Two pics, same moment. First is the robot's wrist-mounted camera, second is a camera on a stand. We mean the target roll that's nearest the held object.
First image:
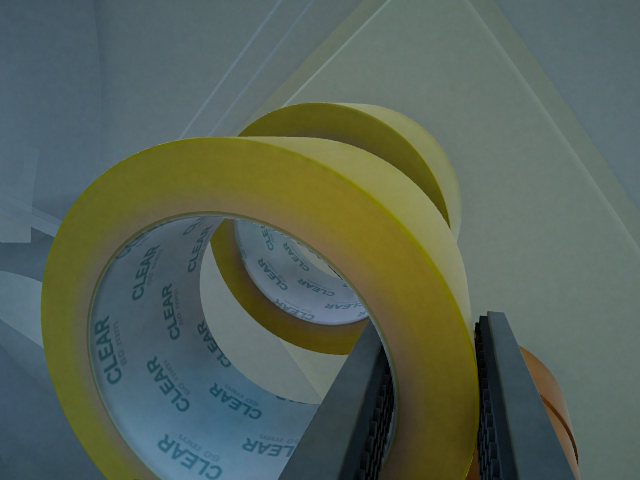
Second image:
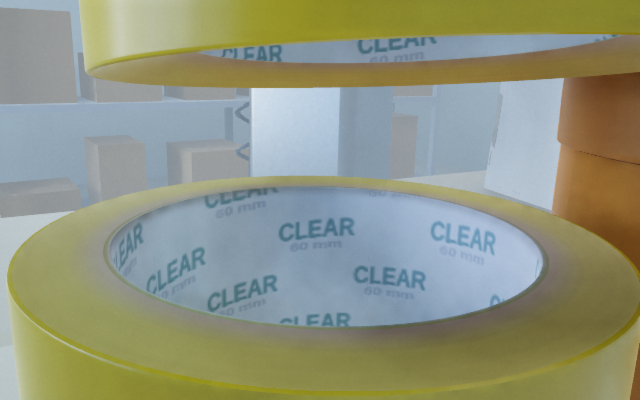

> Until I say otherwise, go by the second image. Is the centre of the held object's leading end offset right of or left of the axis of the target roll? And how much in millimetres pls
right, 13.6 mm
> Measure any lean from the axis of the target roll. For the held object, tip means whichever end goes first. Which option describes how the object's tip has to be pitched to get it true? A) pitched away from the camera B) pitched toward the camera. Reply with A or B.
A
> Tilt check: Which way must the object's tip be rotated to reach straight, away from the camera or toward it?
The tip must be rotated 5° away from the camera.
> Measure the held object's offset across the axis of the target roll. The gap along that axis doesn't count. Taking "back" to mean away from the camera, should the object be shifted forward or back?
forward
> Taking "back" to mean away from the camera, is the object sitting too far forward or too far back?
too far back
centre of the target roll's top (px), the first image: (315, 239)
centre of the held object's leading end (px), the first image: (304, 296)
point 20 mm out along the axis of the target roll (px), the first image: (297, 252)
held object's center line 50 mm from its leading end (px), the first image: (245, 361)
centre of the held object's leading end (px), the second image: (398, 74)
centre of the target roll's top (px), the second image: (325, 232)
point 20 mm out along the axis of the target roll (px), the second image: (328, 136)
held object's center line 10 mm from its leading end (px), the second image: (398, 23)
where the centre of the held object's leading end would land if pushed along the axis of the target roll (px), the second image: (390, 225)
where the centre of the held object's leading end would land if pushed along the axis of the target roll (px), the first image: (333, 268)
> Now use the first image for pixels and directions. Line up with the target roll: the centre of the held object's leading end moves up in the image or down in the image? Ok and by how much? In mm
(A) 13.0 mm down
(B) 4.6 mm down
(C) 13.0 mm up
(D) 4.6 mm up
C
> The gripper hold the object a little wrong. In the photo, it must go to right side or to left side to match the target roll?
Left side
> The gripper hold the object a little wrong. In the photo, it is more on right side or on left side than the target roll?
Right side
